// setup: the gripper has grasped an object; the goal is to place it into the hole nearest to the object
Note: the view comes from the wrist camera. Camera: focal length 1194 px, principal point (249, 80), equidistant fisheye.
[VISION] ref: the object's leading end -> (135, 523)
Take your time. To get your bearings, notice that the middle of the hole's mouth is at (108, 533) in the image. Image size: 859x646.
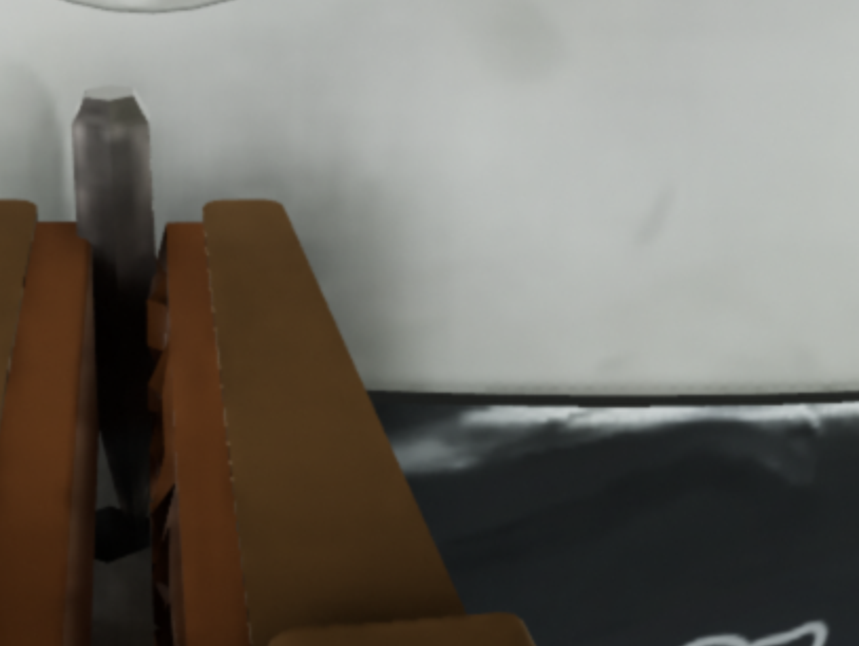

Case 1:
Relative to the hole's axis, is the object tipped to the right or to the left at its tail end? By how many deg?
Left, 1°

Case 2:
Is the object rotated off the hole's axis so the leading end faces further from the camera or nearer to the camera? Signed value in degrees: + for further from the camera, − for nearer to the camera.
0
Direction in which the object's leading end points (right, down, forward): [0.01, 0.96, 0.26]

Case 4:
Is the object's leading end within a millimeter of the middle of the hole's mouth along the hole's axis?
Yes
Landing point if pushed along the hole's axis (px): (135, 531)
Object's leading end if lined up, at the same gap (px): (107, 525)
